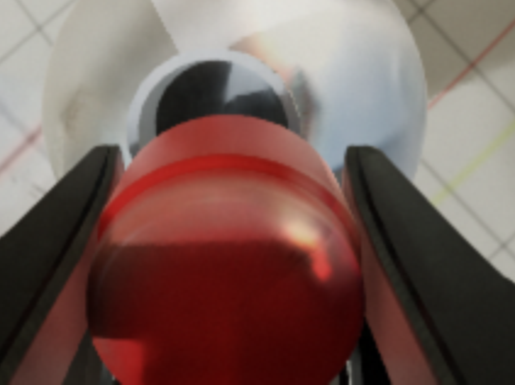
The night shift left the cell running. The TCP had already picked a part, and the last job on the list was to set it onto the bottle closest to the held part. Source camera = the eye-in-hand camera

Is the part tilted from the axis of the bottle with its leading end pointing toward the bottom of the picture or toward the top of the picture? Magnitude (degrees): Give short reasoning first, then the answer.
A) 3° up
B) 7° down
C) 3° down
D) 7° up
Leading end at (228, 219)
30 mm back along its center line: (225, 321)
If it were straight, that would be at (205, 282)
The difference has a component of 39.2 px toward the bottom of the picture
At about 10.23 px/mm, that's 39.2 / 10.23 = 3.8 mm
Its rear end leans asin(3.8 / 30) = 7° that way, so its leading end points toward the top of the picture
Answer: D

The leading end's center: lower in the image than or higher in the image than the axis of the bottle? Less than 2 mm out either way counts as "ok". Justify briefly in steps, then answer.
Leading end at (228, 219), bottle at (212, 132)
Gap along the axis ≈ 3.4 mm
Pushed straight on, it lands at (230, 213)
Its miss has a component of 81.3 px toward the bottom of the picture
Scale that way ≈ 7.47 px/mm
Offset = 81.3 / 7.47 = 10.9 mm
Answer: lower

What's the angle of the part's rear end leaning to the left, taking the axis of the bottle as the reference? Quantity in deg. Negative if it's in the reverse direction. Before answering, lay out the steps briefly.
Leading end at (228, 219)
30 mm back along its center line: (225, 321)
If it were straight, that would be at (205, 282)
The difference has a component of 19.8 px to the right
At about 11.46 px/mm, that's 19.8 / 11.46 = 1.7 mm
Its rear end leans asin(1.7 / 30) = 3° that way, so its leading end points to the left
Answer: -3
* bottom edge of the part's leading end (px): (228, 316)
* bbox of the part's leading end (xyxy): [116, 112, 341, 316]
